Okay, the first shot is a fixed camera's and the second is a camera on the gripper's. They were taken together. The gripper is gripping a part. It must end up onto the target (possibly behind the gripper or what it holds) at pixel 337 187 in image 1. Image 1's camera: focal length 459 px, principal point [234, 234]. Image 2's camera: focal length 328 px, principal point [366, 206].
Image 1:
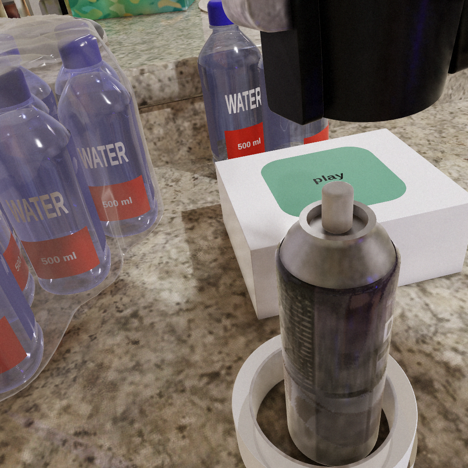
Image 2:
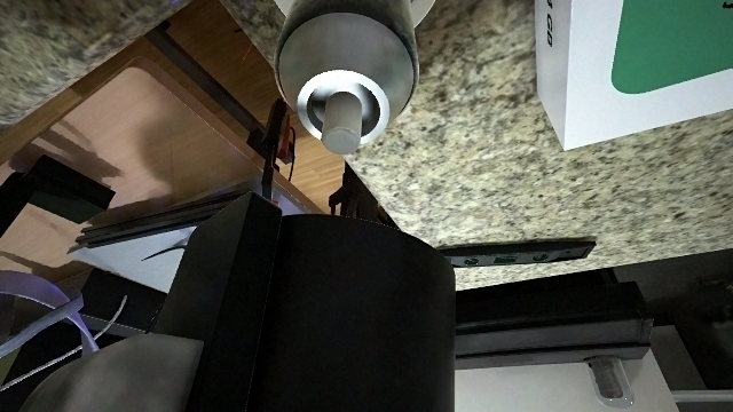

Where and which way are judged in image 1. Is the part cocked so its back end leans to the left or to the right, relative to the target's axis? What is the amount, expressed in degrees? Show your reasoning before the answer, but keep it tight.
Leading end at [361, 82]
20 mm back along its center line: [366, 20]
If it were straight, that would be at [364, 18]
The difference has a component of 2.4 px to the right
At about 3.4 px/mm, that's 2.4 / 3.4 = 0.7 mm
Its back end leans asin(0.7 / 20) = 2° that way, so its leading end points to the left
Answer: Right, 2 deg
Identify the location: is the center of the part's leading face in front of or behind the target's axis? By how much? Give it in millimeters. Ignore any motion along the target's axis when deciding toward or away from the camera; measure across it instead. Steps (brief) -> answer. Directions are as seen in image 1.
Image 1: leading end at [361, 82], target at [337, 187]
Image 2: leading end at [348, 269], target at [340, 142]
Let g be the gap along the axis, d the offset away from image 1's camera, and s the offset to the right in image 1
s ≈ 6.7 mm
In image 1 it looks 34.8 mm out along the axis: 0.86 g + 0.51 d - 0.01 s = 34.8
In image 2 it looks 5.0 mm across the axis (right is positive): 0.99 d + 0.13 s = 5.0
Solving: g = 38.1 mm, d = 4.2 mm
Answer: Behind, 4.2 mm
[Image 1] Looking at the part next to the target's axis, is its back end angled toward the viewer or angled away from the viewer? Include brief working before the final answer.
If it were straight, the part would be seen about 71° from end-on
It's seen about 64° from end-on
Its back end leans 71 - 64 = 7° toward the viewer, so its leading end points away from the viewer
Answer: Toward
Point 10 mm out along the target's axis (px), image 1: [338, 163]
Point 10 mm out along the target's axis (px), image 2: [338, 167]
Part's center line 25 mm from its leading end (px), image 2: [326, 382]
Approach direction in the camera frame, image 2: [0.02, -0.81, 0.59]
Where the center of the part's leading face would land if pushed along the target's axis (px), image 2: [354, 158]
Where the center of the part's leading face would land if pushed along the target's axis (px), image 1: [356, 182]
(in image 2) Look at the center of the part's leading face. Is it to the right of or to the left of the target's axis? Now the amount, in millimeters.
Right, 4.7 mm
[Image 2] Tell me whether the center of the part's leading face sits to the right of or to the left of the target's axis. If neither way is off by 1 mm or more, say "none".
Right
